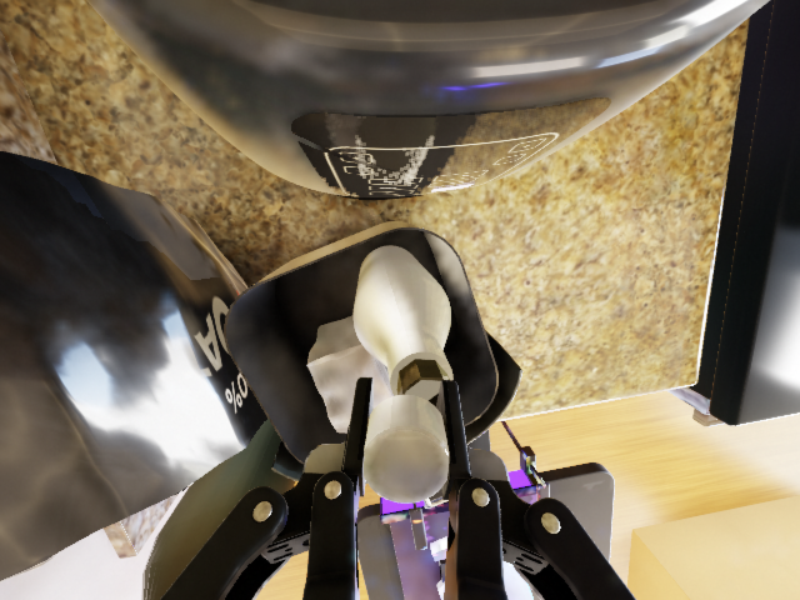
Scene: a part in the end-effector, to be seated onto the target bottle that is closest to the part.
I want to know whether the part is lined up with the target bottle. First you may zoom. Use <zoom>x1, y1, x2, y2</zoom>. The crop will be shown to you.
<zoom>310, 350, 490, 530</zoom>
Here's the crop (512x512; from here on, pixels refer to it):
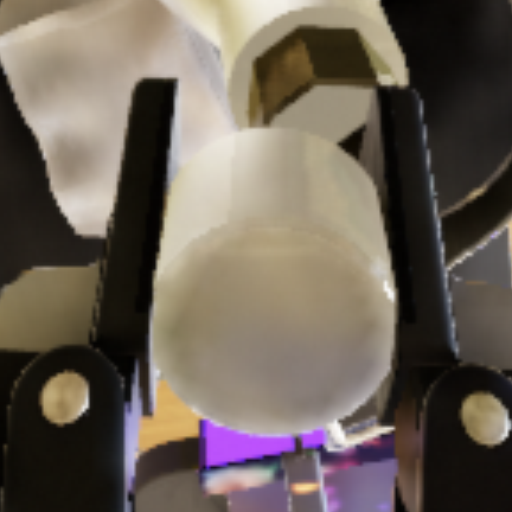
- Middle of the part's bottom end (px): (272, 230)
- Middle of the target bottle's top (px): (335, 148)
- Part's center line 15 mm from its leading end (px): (272, 304)
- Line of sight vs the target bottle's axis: 35°
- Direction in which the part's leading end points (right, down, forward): [0.02, -0.20, 0.98]
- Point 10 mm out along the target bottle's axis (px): (348, 189)
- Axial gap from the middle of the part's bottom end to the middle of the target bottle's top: 13 mm
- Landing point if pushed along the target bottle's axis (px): (263, 171)
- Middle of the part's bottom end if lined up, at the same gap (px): (352, 204)
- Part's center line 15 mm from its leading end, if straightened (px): (285, 312)
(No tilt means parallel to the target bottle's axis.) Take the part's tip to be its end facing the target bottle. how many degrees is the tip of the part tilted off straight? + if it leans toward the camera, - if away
-6°
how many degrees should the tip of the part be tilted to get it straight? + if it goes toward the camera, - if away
+6°
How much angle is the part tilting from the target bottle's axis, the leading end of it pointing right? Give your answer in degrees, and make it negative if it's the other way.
5
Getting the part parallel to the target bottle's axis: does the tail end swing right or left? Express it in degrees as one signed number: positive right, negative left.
5
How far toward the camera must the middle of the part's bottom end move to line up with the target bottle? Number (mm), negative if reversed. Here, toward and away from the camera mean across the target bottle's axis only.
1
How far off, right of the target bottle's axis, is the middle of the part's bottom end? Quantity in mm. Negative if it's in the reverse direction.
-12
